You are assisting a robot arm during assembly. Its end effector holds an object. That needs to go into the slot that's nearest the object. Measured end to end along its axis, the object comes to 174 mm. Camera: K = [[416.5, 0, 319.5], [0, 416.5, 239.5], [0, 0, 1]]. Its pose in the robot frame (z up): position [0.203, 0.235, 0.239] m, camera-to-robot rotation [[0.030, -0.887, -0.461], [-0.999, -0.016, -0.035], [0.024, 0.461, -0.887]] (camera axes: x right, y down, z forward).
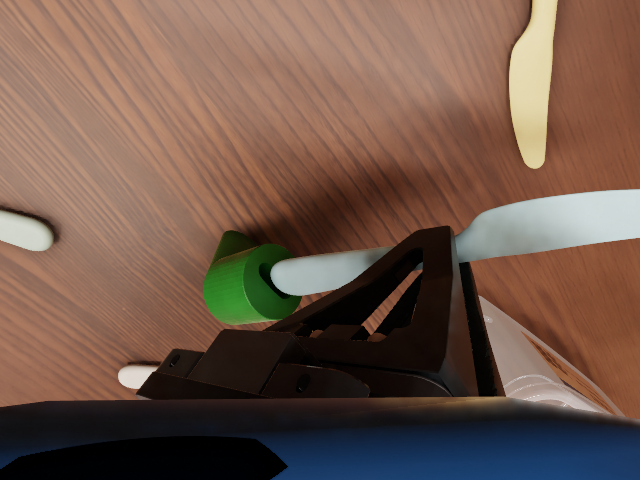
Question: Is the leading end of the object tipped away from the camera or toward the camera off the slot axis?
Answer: Toward
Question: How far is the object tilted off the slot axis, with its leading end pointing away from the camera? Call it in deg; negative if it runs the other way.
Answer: -10
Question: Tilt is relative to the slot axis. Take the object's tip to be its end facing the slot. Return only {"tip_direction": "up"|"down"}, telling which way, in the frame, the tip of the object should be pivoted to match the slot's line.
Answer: {"tip_direction": "down"}
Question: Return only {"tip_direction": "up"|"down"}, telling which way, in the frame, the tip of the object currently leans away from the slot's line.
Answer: {"tip_direction": "up"}
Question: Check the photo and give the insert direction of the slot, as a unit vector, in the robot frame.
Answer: [-0.52, 0.66, -0.54]
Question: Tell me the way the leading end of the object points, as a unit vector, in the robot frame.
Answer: [-0.44, 0.78, -0.44]
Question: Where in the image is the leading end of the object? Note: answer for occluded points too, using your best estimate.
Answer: [275, 281]
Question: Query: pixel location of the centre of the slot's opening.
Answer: [275, 281]
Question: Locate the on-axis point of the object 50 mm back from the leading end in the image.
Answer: [361, 266]
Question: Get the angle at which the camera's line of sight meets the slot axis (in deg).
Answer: 39°
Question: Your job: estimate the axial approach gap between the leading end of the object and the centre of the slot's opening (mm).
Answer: 0 mm
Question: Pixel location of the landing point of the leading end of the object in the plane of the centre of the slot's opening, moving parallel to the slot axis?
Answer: [274, 281]
